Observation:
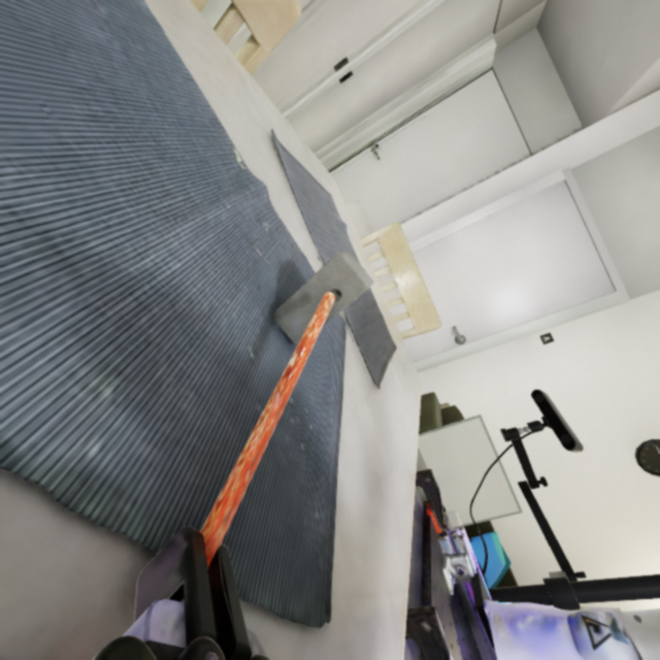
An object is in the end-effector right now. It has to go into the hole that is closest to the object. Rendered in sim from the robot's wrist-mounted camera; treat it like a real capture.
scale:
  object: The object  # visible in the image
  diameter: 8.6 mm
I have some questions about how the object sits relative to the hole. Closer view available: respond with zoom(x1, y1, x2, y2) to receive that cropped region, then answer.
zoom(260, 240, 370, 350)
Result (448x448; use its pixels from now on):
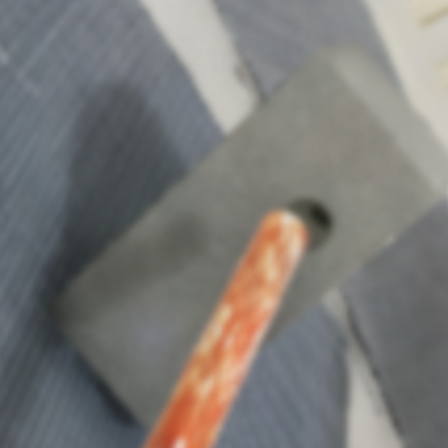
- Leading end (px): (284, 231)
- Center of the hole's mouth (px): (305, 225)
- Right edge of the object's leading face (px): (308, 233)
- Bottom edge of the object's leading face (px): (288, 251)
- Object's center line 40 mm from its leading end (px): (211, 381)
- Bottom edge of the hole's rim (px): (305, 252)
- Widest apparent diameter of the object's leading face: 48 px
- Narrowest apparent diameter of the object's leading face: 38 px
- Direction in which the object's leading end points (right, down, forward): [0.28, -0.65, 0.70]
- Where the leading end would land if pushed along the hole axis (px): (312, 210)
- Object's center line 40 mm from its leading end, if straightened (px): (220, 279)
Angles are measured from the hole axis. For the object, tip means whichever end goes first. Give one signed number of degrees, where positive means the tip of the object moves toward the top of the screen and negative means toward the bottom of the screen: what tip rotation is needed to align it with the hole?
-25
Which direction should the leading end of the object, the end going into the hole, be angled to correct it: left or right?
left
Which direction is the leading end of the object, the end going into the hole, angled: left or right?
right
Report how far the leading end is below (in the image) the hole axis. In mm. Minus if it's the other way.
-2.9
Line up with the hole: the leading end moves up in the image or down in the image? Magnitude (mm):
Down, 2.9 mm
